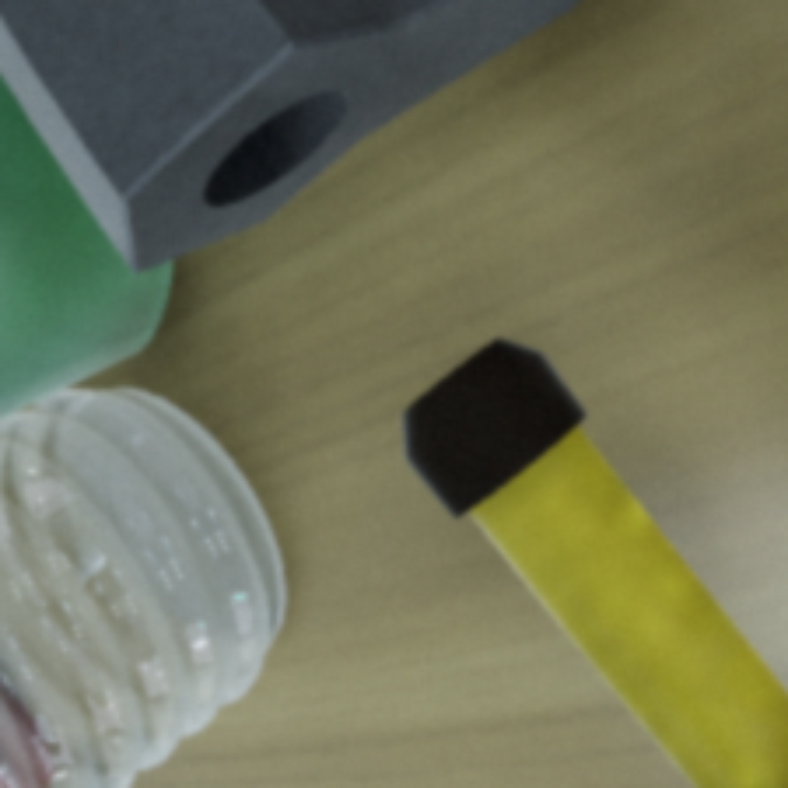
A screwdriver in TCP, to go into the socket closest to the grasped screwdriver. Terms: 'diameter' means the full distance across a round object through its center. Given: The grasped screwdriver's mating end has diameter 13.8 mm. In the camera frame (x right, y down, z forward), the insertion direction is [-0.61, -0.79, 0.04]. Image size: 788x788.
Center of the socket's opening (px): (276, 149)
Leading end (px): (450, 376)
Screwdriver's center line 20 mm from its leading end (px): (604, 570)
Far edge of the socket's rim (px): (292, 170)
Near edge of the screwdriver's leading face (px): (448, 373)
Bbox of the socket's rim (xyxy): [203, 90, 349, 206]
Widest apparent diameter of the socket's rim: 179 px
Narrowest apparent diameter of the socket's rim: 55 px
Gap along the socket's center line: 25.0 mm
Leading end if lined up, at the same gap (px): (451, 378)
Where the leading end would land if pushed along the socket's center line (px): (268, 137)
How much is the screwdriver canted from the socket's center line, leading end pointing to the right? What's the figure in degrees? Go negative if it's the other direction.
-0.5
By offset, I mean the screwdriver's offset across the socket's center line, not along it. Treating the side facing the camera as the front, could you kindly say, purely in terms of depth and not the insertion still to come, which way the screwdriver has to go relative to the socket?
Toward the back
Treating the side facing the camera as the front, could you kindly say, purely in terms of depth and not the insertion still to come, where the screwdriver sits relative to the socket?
In front of it
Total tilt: 0.6 degrees
